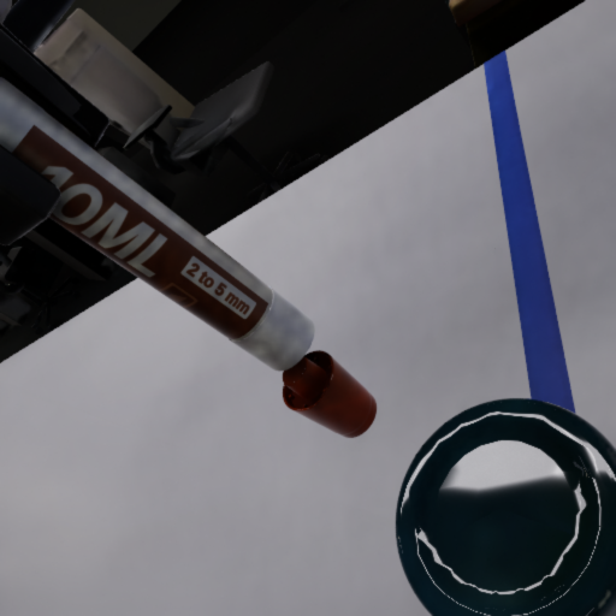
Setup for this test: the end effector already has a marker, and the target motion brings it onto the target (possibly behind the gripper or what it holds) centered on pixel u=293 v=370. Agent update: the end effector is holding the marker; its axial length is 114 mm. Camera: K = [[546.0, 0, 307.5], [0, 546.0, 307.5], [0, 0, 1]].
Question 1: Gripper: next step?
Move the marker 5 mm down in the image and 8 mm towards the camera. Then slide it straight on.
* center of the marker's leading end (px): (291, 343)
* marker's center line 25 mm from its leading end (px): (225, 295)
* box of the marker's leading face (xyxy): [268, 316, 315, 371]
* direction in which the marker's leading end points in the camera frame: [0.66, 0.53, 0.54]
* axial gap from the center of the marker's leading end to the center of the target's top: 0 mm
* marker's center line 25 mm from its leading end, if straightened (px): (226, 294)
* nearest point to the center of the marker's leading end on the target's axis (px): (293, 369)
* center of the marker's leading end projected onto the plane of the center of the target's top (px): (292, 344)
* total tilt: 1 degree
